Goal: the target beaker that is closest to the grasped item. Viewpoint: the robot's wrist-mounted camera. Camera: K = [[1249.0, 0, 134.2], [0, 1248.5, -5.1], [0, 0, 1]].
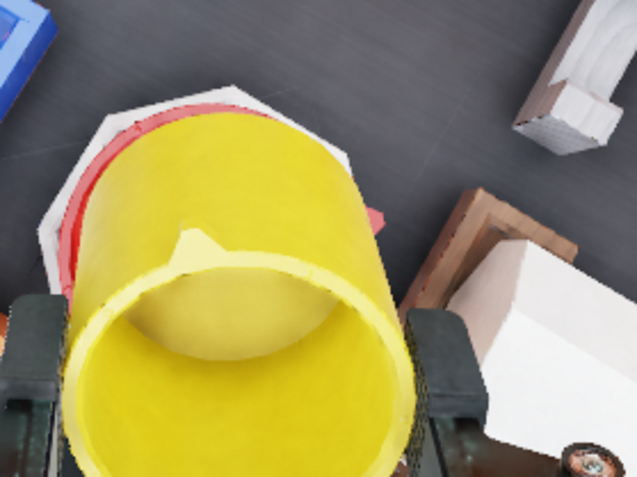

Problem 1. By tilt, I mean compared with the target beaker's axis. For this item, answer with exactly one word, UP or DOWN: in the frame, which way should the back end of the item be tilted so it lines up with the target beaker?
UP
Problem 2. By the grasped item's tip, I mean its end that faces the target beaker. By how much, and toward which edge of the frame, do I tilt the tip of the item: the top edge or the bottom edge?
31° toward the bottom edge
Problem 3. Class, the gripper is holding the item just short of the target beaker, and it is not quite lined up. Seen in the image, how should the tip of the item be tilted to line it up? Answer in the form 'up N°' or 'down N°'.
down 31°
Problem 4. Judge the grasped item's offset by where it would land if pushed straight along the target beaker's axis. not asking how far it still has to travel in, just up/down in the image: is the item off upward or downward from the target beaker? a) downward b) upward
b
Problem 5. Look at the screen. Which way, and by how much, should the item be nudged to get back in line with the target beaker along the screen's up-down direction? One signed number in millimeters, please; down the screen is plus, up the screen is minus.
+2.6 mm
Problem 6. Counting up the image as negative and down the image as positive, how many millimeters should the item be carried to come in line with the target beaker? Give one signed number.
+2.6 mm
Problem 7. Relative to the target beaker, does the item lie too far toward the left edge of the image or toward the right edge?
It lies too far toward the right edge.
